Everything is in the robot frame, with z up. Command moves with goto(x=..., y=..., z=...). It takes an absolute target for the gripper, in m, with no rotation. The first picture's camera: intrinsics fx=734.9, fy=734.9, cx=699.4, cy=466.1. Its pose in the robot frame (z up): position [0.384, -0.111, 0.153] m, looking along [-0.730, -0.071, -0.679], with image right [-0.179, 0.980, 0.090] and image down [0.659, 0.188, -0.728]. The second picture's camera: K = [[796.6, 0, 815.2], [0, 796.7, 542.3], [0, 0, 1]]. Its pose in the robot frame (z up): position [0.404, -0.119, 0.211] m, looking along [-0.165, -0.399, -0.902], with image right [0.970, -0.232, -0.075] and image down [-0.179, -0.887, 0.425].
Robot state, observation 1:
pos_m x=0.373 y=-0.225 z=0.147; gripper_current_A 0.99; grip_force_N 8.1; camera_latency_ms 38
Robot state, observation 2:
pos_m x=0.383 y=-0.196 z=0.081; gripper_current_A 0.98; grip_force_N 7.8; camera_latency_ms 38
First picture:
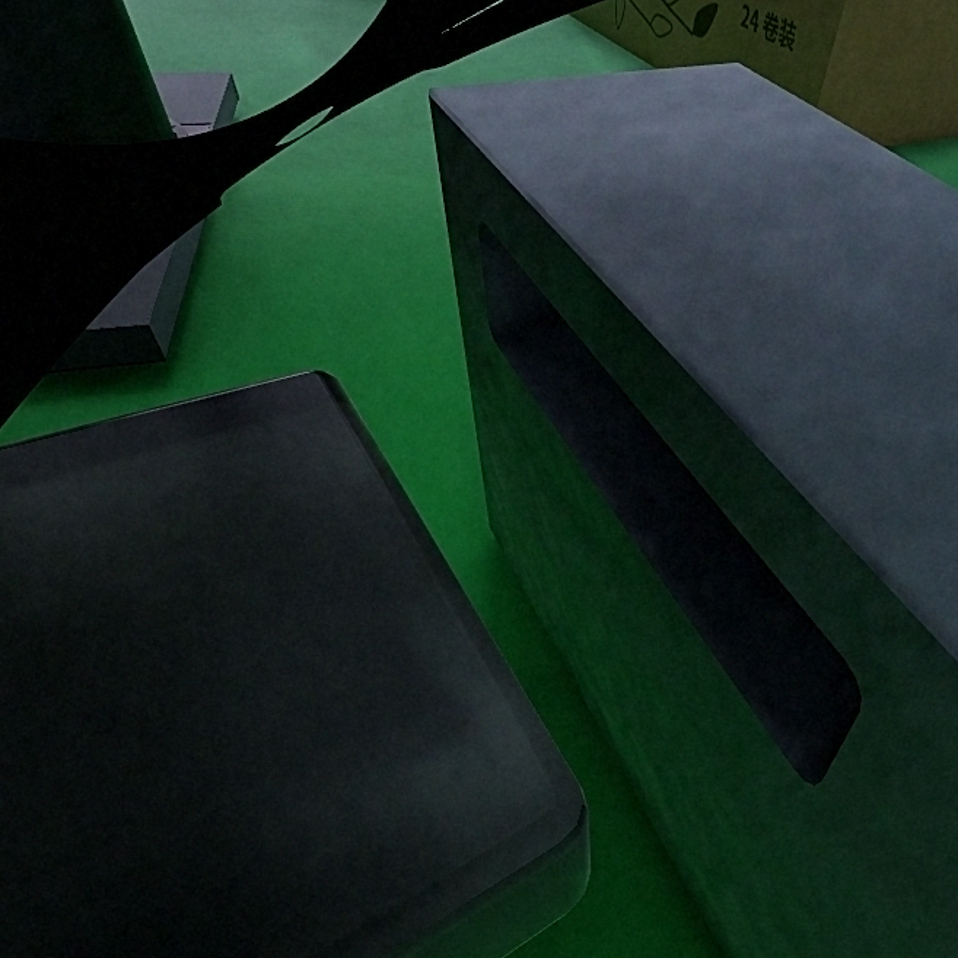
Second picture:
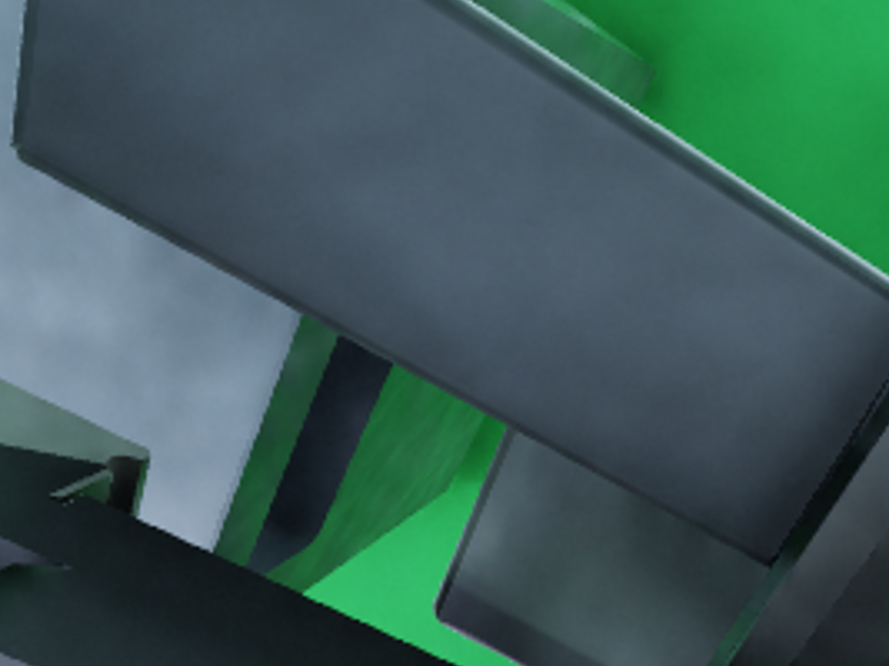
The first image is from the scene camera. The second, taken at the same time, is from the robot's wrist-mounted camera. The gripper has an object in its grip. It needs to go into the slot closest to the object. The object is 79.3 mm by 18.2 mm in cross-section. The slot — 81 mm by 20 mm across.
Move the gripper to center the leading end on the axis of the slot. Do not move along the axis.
goto(x=0.387, y=-0.192, z=0.097)
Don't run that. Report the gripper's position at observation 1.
x=0.373 y=-0.225 z=0.147
